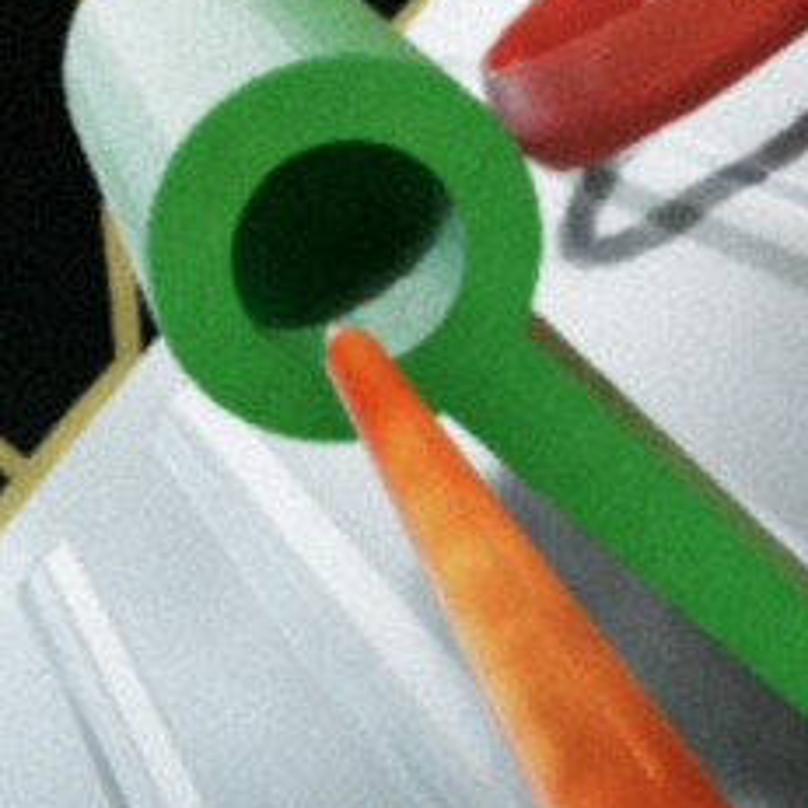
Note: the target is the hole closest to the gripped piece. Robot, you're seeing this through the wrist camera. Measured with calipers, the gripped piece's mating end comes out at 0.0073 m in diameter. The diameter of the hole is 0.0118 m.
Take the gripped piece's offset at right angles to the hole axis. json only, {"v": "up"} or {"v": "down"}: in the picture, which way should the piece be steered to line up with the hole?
{"v": "up"}
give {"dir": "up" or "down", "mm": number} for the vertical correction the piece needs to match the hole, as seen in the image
{"dir": "up", "mm": 3}
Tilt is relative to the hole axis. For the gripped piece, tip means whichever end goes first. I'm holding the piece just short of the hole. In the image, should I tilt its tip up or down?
Down
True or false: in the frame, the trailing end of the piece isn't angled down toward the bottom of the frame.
False
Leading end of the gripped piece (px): (329, 318)
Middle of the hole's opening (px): (350, 255)
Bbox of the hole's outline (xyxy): [232, 141, 465, 368]
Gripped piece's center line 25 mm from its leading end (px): (543, 664)
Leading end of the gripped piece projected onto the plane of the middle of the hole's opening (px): (324, 311)
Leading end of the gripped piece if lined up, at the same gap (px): (355, 263)
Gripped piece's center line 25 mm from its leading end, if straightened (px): (441, 494)
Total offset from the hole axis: 3 mm
